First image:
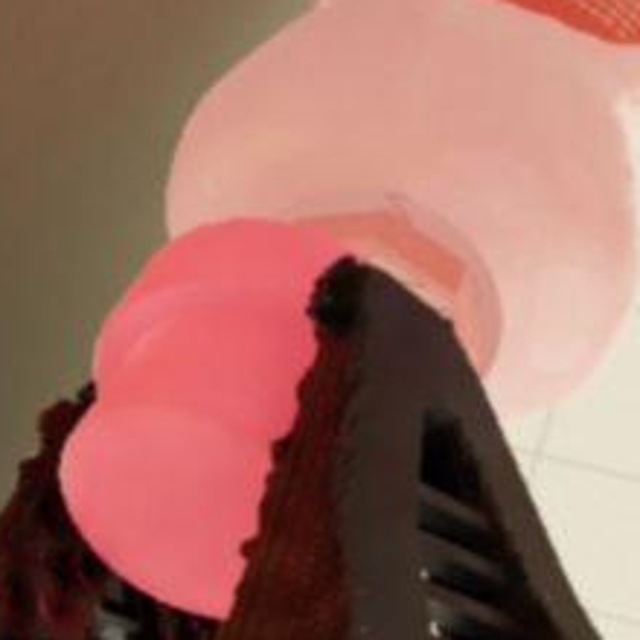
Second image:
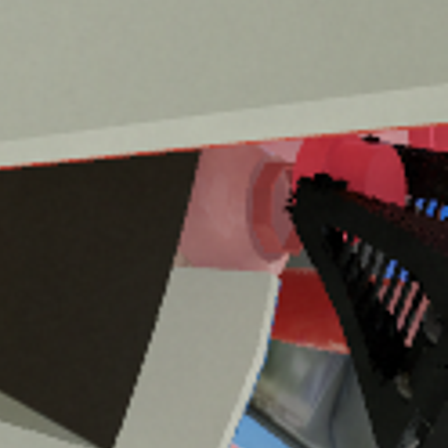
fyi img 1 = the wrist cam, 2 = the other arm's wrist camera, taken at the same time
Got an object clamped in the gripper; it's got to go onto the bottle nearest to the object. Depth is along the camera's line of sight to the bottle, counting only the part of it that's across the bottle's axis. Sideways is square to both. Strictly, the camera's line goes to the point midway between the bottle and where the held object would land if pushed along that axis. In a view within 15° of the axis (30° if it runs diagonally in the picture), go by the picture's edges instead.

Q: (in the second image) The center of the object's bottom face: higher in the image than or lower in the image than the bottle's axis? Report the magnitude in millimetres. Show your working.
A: Leading end at (322, 186), bottle at (292, 208)
Gap along the axis ≈ 14.5 mm
Pushed straight on, it lands at (288, 186)
Its miss has a component of 21.9 px toward the top of the picture
Scale that way ≈ 3.23 px/mm
Offset = 21.9 / 3.23 = 6.8 mm
So: higher, 6.8 mm

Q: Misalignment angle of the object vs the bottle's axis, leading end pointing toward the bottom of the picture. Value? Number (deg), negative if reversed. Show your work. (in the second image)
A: Leading end at (322, 186)
20 mm back along its center line: (370, 191)
If it were straight, that would be at (372, 187)
The difference has a component of 4.6 px toward the bottom of the picture
At about 3.5 px/mm, that's 4.6 / 3.5 = 1.3 mm
Its back end leans asin(1.3 / 20) = 4° that way, so its leading end points toward the top of the picture
So: -4

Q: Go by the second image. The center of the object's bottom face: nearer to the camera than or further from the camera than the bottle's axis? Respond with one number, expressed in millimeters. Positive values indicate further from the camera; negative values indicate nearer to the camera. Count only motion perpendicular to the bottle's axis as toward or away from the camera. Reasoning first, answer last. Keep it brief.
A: The second image: leading end at (322, 186), bottle at (292, 208)
The first image: leading end at (280, 362), bottle at (349, 346)
Let g be the gap along the axis, d the offset away from the second image's camera, and s the offset downward in the second image
s ≈ -6.8 mm
In the second image it looks 10.7 mm out along the axis: 0.84 g + 0.54 d + 0.01 s = 10.7
In the first image it looks 4.8 mm out along the axis: 0.56 g - 0.49 d + 0.67 s = 4.8
Solving: g = 14.5 mm, d = -2.6 mm
So: -2.6

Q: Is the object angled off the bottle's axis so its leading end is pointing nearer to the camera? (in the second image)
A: no
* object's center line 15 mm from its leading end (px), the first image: (232, 446)
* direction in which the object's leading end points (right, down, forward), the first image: [0.32, -0.40, 0.86]
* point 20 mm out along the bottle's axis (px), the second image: (339, 209)
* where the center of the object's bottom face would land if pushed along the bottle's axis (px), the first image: (314, 300)

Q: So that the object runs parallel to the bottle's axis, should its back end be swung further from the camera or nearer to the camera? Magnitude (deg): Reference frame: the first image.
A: nearer, 5°

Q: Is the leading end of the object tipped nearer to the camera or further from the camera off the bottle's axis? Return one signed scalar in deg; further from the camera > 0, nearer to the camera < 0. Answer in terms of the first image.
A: -5
